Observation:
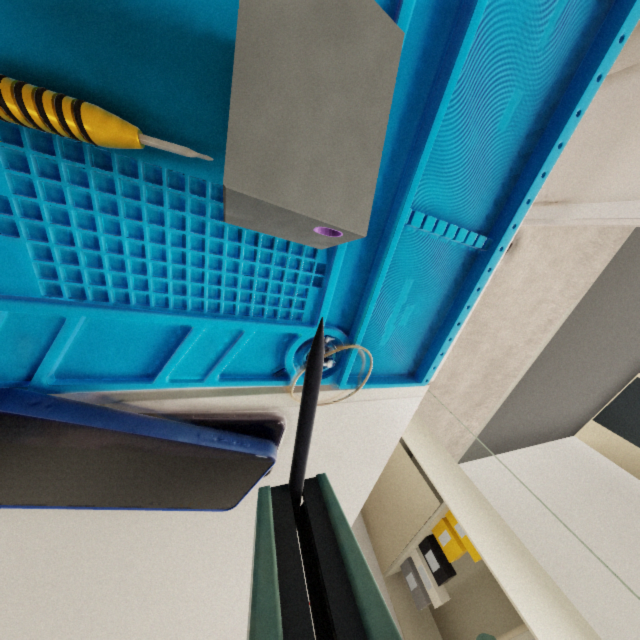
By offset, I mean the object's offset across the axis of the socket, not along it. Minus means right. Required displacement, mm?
3 mm

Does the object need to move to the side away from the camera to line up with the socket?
Yes

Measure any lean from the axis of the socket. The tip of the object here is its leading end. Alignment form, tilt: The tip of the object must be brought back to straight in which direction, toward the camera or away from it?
The tip must be brought back 4° away from the camera.
